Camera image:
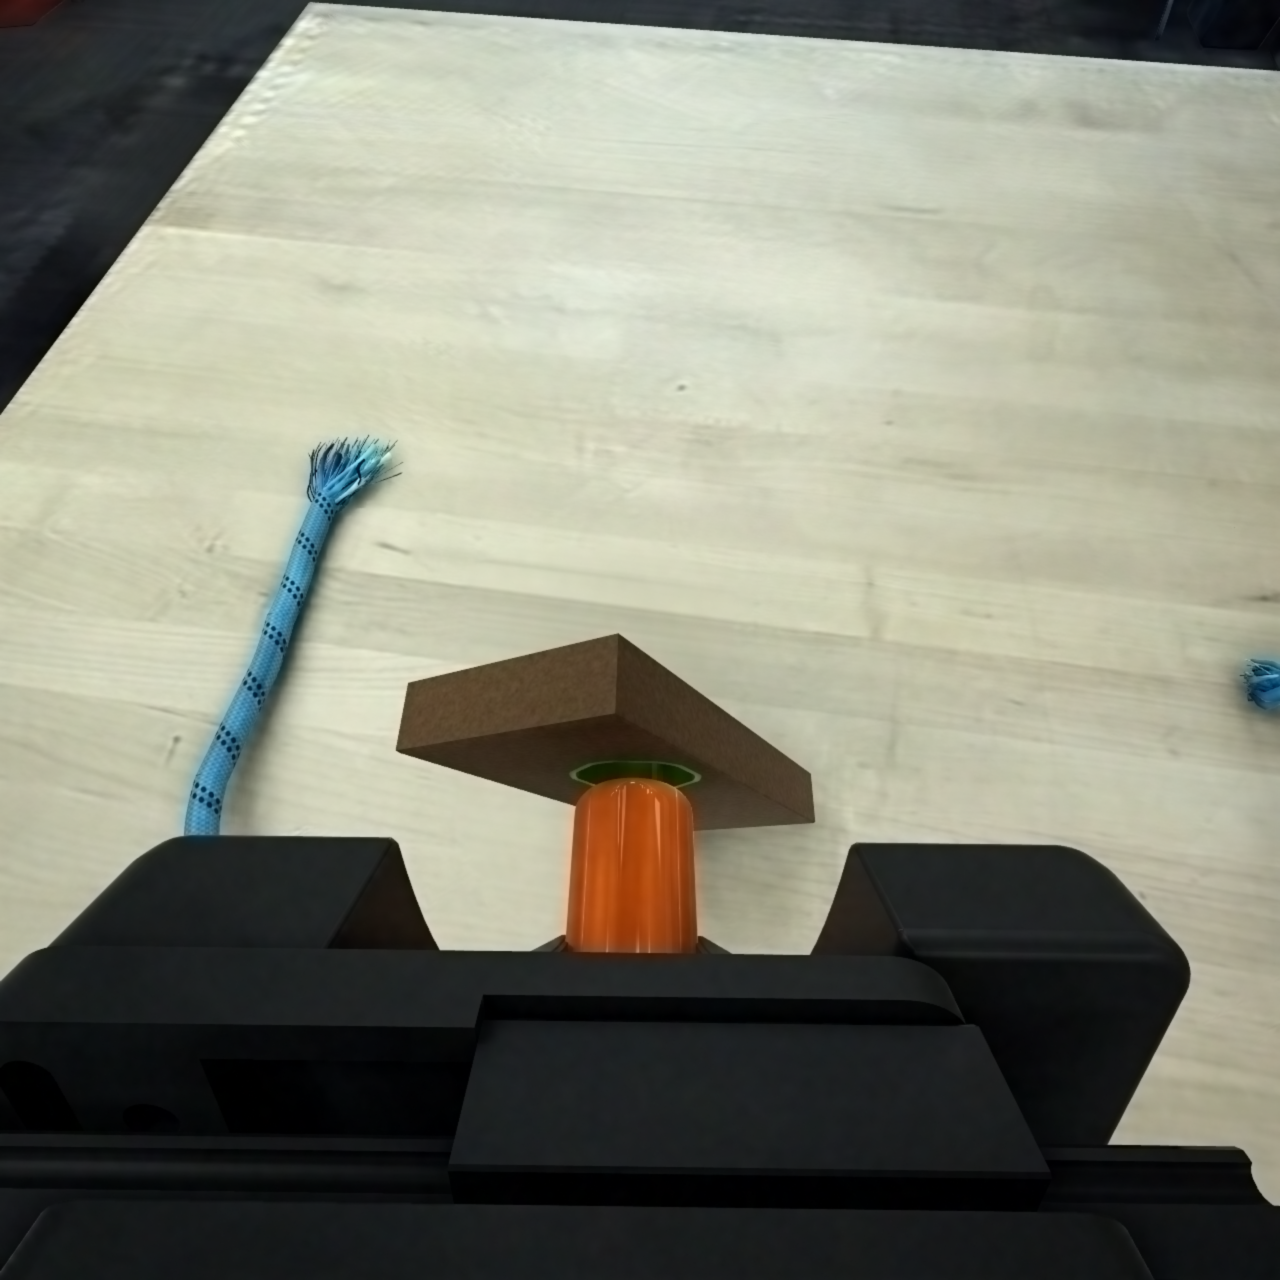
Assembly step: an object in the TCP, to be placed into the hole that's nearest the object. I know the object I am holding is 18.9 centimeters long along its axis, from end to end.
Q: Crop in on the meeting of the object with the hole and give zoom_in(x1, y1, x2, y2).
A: zoom_in(500, 600, 880, 980)
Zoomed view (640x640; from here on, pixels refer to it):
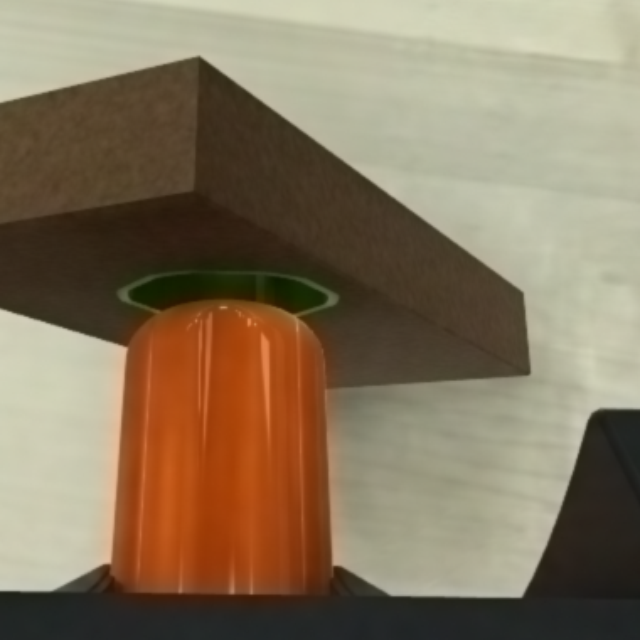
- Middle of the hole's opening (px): [227, 297]
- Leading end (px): [225, 325]
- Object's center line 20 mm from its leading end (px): [223, 461]
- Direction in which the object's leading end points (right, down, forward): [0.01, -0.81, 0.58]
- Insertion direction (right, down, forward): [0.02, -0.91, 0.42]
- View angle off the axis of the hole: 77°
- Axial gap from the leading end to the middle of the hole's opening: 8.9 mm
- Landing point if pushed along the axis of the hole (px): [227, 267]
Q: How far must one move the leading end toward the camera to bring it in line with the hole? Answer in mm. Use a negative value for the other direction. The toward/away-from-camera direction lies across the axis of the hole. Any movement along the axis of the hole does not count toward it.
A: -20.4
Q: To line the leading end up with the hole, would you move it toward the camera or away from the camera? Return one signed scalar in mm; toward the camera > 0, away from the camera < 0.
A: -20.4
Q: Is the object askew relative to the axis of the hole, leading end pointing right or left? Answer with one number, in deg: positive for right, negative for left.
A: 0
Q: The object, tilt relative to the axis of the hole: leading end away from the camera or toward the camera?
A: Away
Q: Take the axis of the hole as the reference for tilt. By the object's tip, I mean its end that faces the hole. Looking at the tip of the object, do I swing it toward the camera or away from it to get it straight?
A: Toward
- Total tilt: 10°
